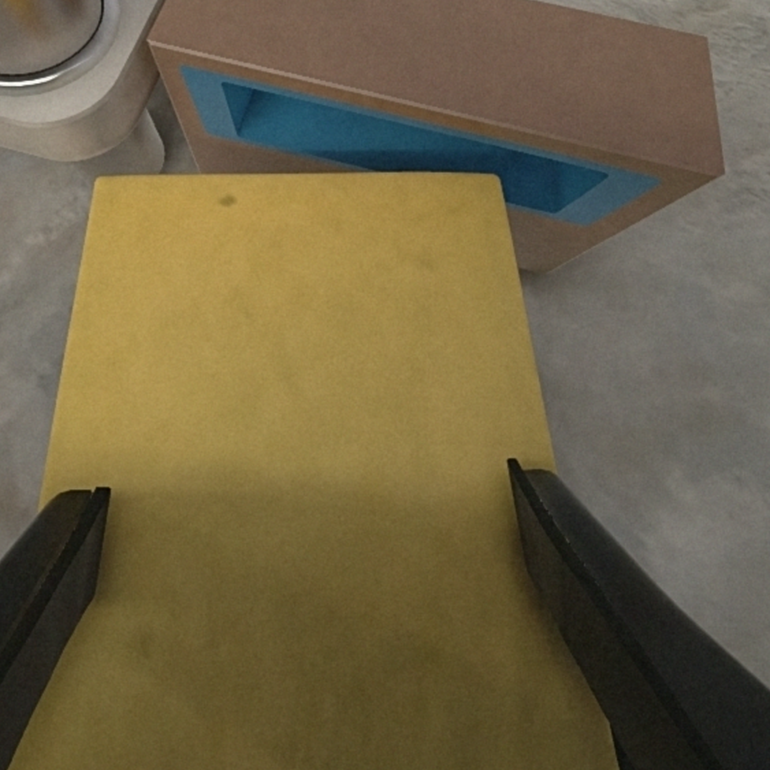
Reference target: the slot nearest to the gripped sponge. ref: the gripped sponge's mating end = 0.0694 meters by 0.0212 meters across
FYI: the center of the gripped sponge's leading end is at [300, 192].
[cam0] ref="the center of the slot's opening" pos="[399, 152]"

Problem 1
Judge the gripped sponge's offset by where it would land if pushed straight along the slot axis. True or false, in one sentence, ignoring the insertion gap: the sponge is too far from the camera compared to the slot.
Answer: False, it is not too far from the camera.
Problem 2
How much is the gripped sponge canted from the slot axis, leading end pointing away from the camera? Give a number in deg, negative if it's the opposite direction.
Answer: 1
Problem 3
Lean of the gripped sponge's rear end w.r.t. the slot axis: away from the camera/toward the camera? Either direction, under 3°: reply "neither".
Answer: neither
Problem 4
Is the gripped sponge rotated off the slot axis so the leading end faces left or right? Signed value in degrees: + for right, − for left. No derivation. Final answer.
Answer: -16
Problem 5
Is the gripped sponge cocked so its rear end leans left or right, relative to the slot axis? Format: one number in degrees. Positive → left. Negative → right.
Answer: -16
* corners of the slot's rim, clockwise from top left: [221, 80], [613, 173], [557, 215], [233, 136]
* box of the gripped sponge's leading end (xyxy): [96, 168, 499, 213]
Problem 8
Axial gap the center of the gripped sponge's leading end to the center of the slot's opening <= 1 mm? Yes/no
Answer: no
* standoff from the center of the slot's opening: 13.8 mm
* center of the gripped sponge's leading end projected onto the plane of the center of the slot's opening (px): [318, 128]
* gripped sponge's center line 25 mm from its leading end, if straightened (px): [261, 332]
